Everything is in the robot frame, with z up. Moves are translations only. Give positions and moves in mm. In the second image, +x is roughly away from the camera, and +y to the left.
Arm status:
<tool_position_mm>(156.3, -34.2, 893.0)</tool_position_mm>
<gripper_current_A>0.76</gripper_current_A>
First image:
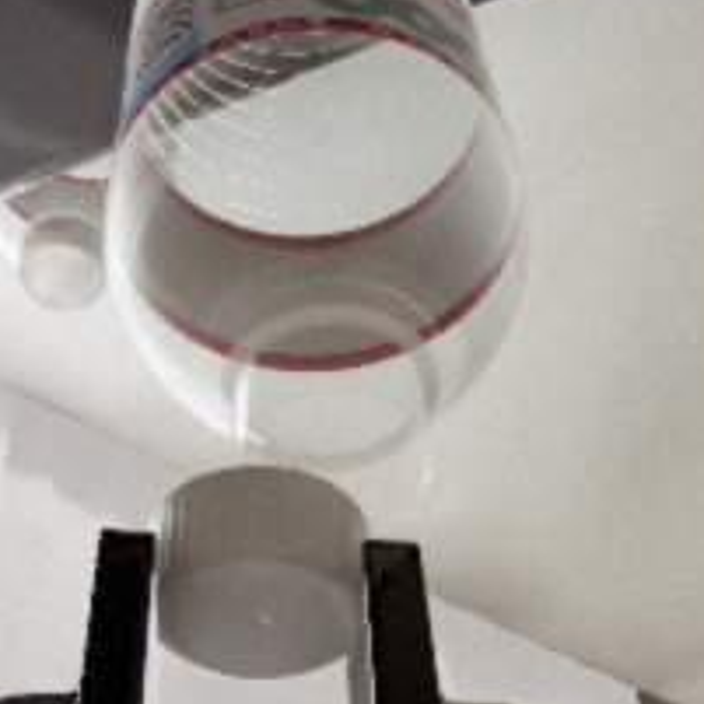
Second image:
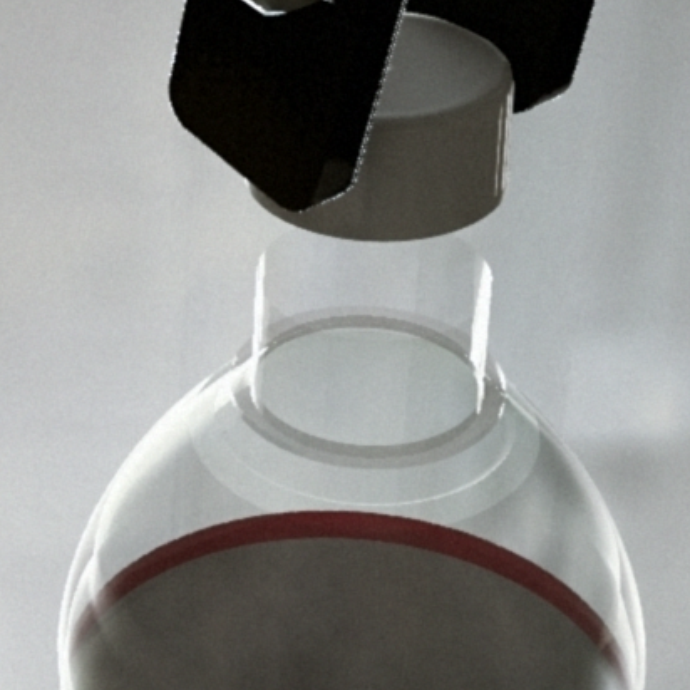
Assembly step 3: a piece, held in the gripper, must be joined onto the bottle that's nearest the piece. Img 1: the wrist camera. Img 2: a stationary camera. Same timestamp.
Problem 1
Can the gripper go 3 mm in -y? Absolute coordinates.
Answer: (156.3, -37.2, 893.0)
